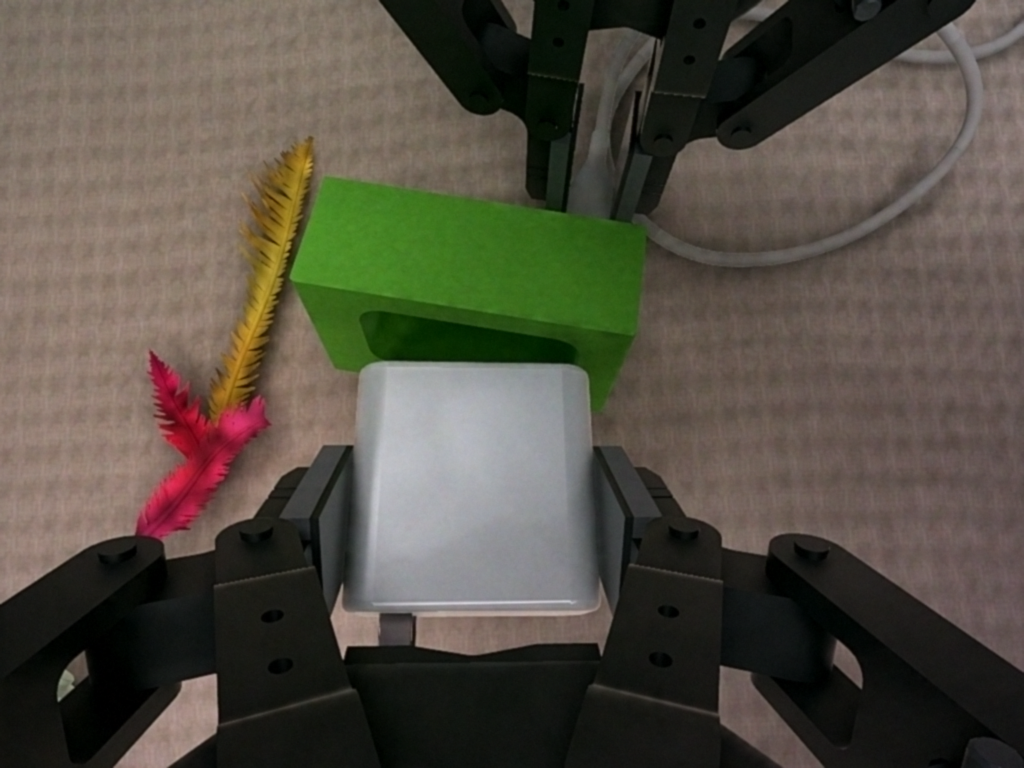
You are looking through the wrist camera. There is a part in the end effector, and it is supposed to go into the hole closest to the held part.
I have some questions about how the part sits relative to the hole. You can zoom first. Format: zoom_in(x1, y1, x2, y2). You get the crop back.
zoom_in(200, 180, 720, 700)
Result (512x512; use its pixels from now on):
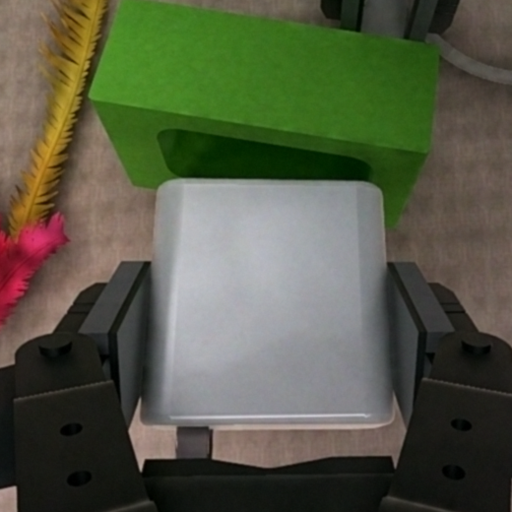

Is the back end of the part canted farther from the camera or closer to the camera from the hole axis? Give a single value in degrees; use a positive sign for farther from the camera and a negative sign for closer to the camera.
1

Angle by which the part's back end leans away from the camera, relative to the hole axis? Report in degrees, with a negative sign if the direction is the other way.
1

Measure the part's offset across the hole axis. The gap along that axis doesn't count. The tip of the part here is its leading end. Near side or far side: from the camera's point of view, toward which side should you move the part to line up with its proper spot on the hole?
Far side

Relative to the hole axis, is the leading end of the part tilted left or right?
Left

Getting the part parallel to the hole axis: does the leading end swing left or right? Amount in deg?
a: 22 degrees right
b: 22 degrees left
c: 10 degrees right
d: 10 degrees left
c

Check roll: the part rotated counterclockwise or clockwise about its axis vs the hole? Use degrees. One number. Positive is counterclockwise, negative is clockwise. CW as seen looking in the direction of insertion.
-2
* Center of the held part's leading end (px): (270, 199)
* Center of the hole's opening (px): (265, 170)
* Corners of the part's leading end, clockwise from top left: (153, 174), (386, 178), (368, 219), (170, 217)
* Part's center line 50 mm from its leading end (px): (268, 418)
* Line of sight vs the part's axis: 69 degrees
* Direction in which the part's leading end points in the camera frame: [-0.01, -0.93, 0.36]
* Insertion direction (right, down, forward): [0.16, -0.90, 0.40]
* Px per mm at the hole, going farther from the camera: 1.7
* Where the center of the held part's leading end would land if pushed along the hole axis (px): (277, 163)
